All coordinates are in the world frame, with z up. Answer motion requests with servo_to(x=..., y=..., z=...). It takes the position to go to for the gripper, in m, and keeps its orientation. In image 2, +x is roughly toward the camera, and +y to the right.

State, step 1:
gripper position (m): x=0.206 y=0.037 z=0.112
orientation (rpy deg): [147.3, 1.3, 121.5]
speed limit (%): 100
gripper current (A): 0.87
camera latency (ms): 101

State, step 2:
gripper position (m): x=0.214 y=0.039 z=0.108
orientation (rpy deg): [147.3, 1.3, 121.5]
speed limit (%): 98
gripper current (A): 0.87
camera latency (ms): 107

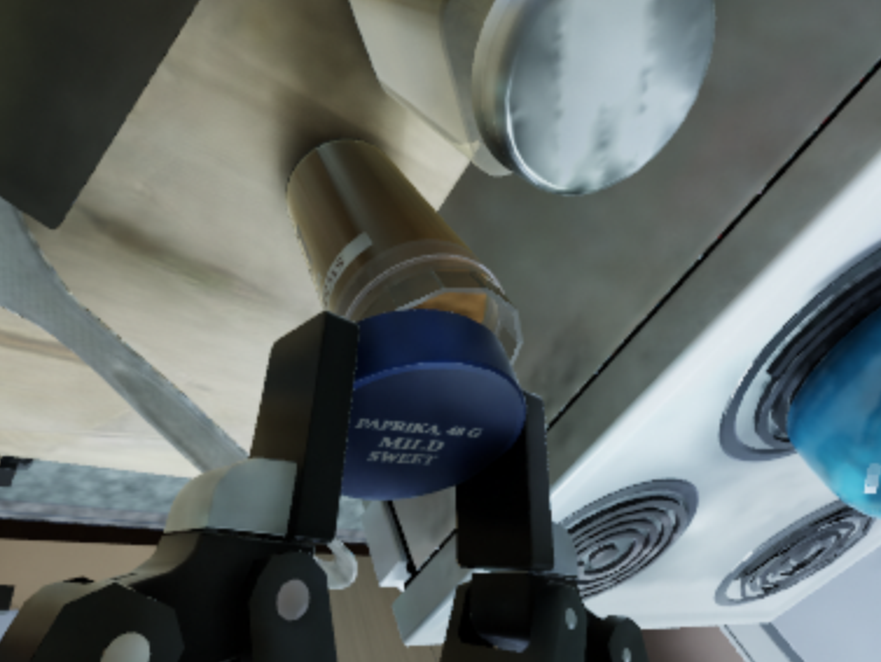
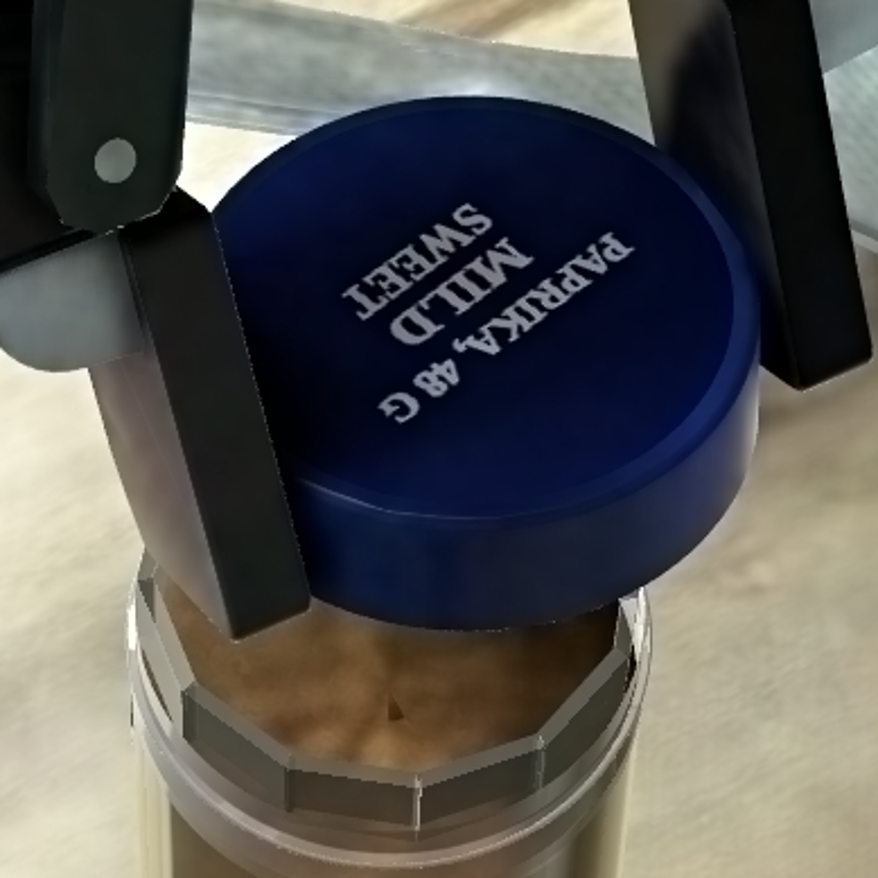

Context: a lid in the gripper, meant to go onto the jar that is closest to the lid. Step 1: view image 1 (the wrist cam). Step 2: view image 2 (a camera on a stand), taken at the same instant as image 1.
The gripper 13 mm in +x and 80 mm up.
servo_to(x=0.227, y=0.039, z=0.188)
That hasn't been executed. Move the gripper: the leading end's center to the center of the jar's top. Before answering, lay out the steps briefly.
Now at x=0.214 y=0.039 z=0.108
Move by x=0.011 y=-0.005 z=-0.007
x: 0.214 + 0.011 = 0.225
y: 0.039 - 0.005 = 0.034
z: 0.108 - 0.007 = 0.101
So: servo_to(x=0.225, y=0.034, z=0.101)
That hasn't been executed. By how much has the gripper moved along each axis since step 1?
x=0.008 y=0.002 z=-0.004
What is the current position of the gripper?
x=0.214 y=0.039 z=0.108
